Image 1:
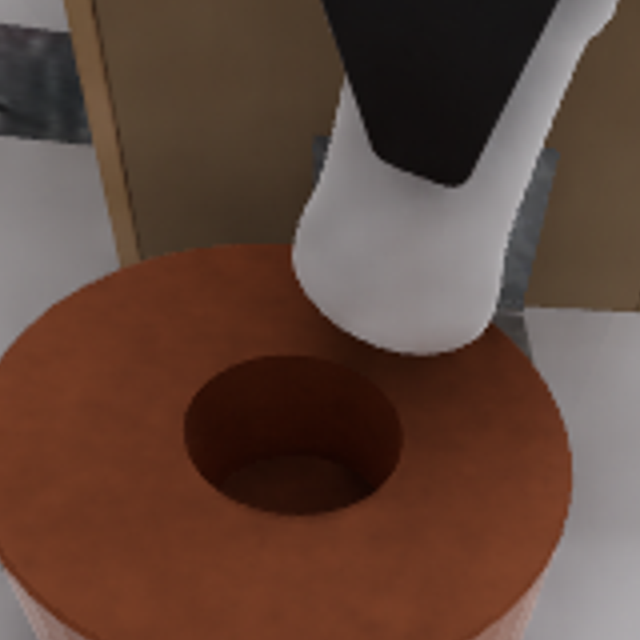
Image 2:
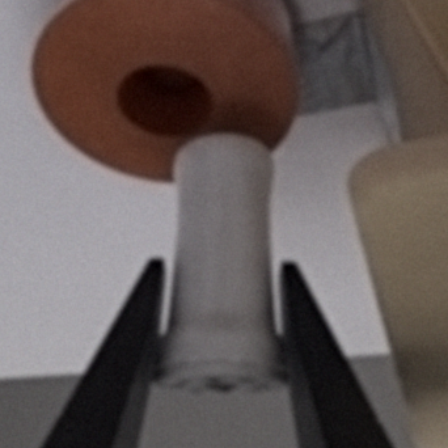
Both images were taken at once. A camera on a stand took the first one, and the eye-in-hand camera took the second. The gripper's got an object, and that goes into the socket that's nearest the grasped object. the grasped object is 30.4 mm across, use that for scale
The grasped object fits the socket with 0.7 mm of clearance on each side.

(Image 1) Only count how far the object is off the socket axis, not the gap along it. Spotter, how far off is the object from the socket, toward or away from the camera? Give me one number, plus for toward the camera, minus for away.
-18 mm
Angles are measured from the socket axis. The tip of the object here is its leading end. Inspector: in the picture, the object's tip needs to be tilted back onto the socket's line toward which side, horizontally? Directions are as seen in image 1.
Right
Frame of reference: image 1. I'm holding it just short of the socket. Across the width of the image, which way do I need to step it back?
To the left.
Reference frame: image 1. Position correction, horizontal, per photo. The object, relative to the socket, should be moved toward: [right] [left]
Left
